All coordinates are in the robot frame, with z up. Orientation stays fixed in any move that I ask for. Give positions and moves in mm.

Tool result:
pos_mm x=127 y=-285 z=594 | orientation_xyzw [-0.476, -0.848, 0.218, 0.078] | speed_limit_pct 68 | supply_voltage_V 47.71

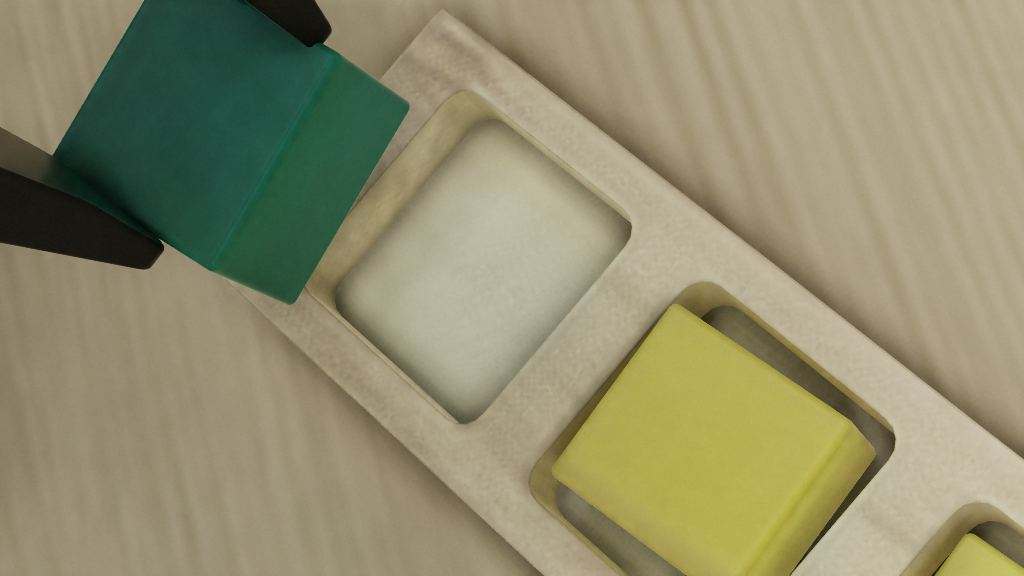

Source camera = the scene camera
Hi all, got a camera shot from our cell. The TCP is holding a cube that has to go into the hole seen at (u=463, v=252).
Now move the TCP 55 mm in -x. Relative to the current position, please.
x=-55 y=0 z=0

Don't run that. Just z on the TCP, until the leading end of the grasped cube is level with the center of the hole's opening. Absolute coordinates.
x=127 y=-285 z=573
